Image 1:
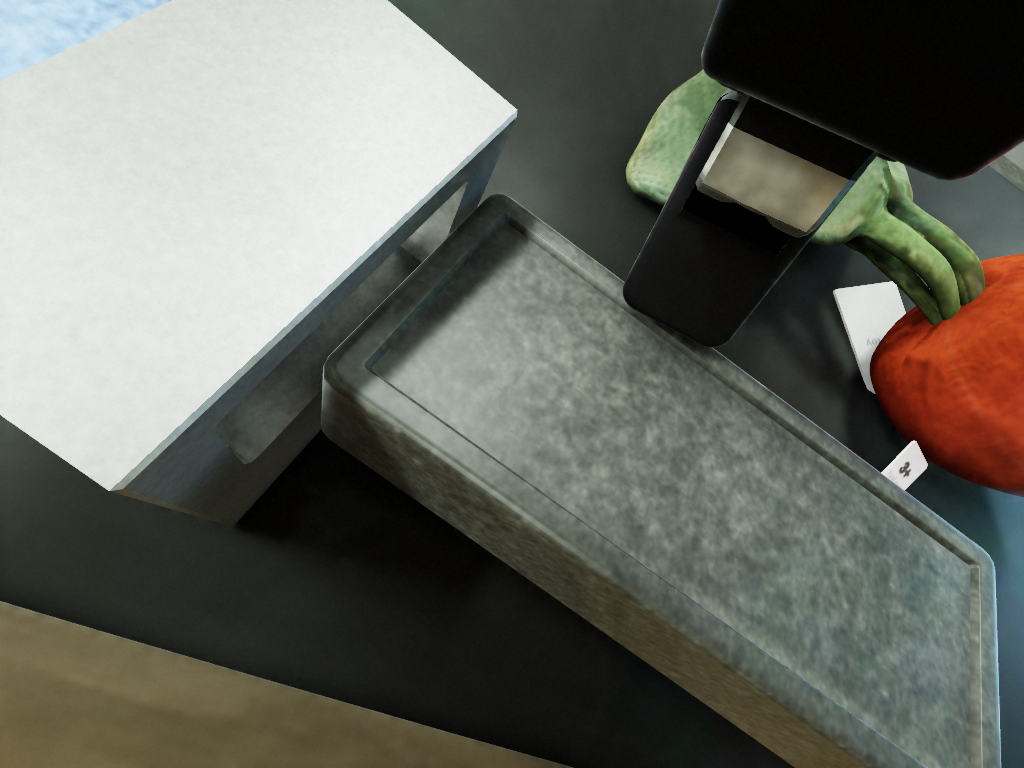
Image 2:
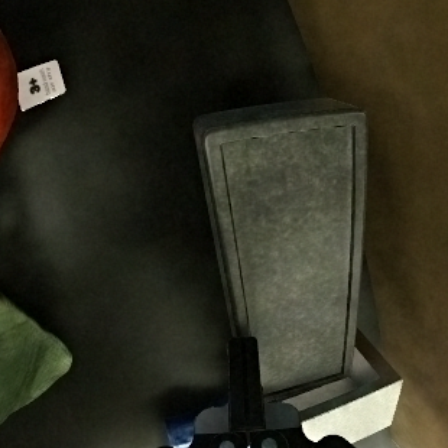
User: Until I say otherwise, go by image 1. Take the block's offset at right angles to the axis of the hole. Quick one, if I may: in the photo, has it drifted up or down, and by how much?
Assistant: Up, 8.4 mm
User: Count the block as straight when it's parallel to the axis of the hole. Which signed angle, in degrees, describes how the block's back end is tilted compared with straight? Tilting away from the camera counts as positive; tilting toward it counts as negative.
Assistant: -2°
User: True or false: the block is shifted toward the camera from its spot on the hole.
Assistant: False
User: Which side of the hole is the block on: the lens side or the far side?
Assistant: the far side
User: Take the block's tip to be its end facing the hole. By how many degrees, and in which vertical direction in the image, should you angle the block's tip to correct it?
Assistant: 2° up
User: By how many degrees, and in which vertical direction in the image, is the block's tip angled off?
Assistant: 2° down
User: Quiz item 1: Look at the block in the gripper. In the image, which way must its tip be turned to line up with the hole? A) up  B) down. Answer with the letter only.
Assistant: A
